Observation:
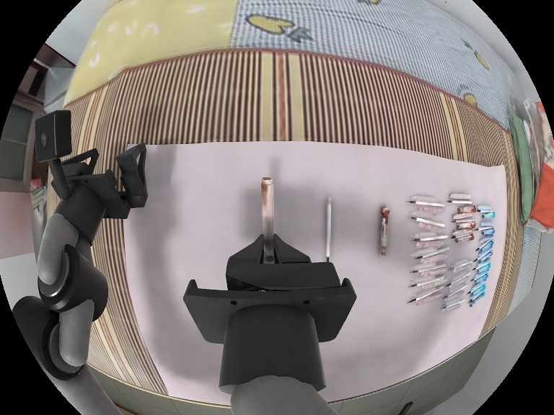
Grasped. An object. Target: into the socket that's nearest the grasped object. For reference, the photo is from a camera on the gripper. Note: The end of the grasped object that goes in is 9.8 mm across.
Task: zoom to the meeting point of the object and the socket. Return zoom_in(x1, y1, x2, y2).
zoom_in(220, 200, 320, 300)
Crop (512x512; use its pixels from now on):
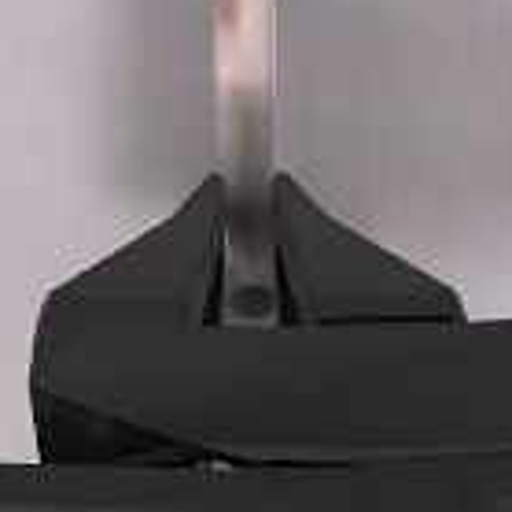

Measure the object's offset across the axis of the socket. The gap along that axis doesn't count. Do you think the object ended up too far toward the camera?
No

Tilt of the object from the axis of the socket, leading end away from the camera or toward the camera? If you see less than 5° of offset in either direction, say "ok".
ok
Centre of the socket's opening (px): (252, 301)
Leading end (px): (251, 280)
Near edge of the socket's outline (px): (252, 318)
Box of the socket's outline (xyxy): [227, 285, 277, 317]
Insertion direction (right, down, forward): [0.00, 0.90, 0.44]
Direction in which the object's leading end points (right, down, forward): [0.00, 0.89, 0.46]
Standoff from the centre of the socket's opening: 4 mm
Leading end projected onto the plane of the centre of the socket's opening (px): (251, 292)
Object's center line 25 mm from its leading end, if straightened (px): (248, 182)
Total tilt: 2°
